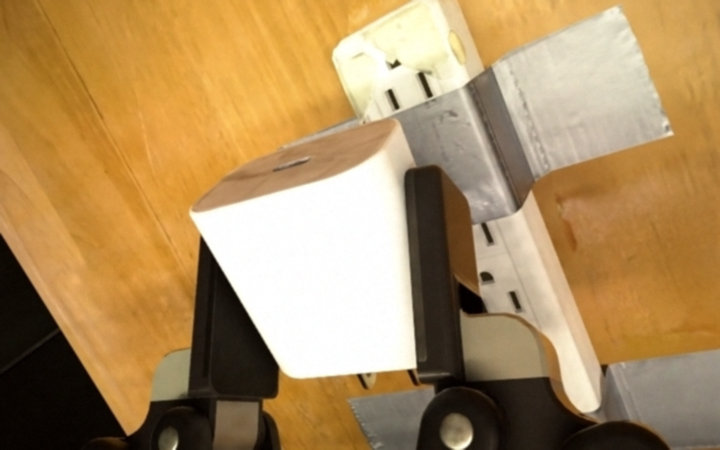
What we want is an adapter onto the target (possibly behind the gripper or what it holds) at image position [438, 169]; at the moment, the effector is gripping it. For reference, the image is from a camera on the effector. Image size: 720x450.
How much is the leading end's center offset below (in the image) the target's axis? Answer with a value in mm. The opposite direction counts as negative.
-9.8
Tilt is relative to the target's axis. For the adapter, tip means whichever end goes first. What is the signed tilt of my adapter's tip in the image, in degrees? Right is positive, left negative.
-7°
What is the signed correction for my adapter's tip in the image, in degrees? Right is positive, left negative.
7°
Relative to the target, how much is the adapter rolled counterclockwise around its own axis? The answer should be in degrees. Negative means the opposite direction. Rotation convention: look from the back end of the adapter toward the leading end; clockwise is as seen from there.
-6
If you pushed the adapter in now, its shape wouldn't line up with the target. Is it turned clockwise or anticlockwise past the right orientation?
It's turned clockwise past it.
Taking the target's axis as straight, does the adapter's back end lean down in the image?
Yes
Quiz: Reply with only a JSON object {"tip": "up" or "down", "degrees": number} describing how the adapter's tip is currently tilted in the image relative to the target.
{"tip": "up", "degrees": 7}
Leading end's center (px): [353, 219]
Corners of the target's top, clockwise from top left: [365, 125], [465, 82], [516, 214], [416, 242]
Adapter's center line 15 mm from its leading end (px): [332, 256]
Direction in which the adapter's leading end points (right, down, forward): [0.28, -0.51, 0.82]
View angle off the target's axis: 23 deg
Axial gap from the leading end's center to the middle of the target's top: 72.6 mm
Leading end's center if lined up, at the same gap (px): [353, 257]
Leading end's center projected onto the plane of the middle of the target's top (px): [440, 141]
